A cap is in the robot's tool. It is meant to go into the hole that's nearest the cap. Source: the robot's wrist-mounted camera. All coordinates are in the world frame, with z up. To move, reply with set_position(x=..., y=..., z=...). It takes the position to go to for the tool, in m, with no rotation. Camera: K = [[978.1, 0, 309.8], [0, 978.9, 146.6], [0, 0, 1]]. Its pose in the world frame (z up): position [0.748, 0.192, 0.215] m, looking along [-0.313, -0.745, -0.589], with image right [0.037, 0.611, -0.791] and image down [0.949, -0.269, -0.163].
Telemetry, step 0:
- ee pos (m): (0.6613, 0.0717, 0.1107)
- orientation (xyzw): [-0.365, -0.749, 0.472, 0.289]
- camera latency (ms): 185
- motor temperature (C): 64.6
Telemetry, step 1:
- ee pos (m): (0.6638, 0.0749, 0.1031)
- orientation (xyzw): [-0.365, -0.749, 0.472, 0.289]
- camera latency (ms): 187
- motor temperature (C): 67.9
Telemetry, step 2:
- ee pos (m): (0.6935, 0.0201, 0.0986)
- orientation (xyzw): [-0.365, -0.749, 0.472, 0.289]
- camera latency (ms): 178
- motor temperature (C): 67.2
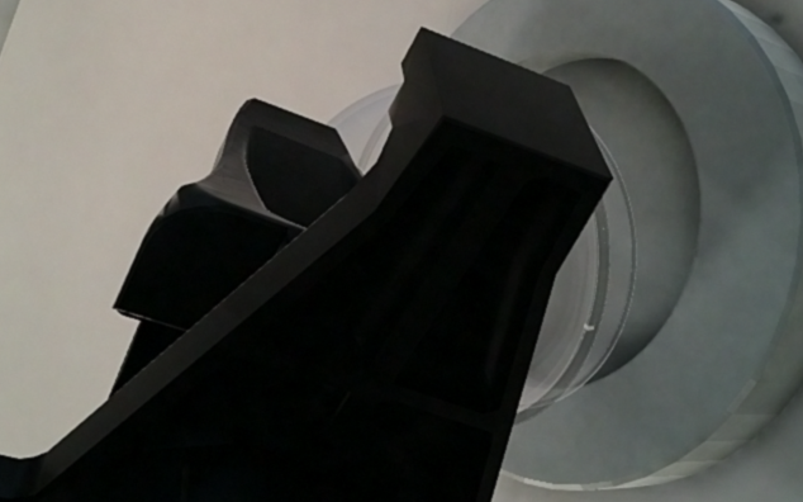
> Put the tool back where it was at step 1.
set_position(x=0.6638, y=0.0749, z=0.1031)
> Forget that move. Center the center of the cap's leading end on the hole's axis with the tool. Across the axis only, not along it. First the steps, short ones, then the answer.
Now at (0.6935, 0.0201, 0.0986)
Move by (-0.0068, 0.0099, 0.0000)
x: 0.6935 - 0.0068 = 0.6867
y: 0.0201 + 0.0099 = 0.0300
z: 0.0986 + 0.0000 = 0.0986
Answer: set_position(x=0.6867, y=0.0300, z=0.0986)
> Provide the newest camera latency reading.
178 ms
